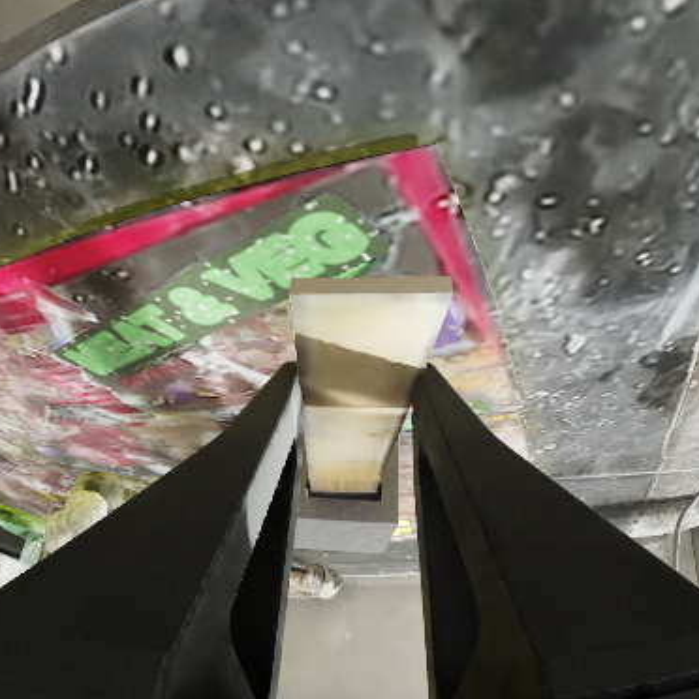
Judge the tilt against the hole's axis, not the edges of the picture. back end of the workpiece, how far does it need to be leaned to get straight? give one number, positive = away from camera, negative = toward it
+6°
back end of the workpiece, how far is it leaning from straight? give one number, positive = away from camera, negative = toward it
-6°
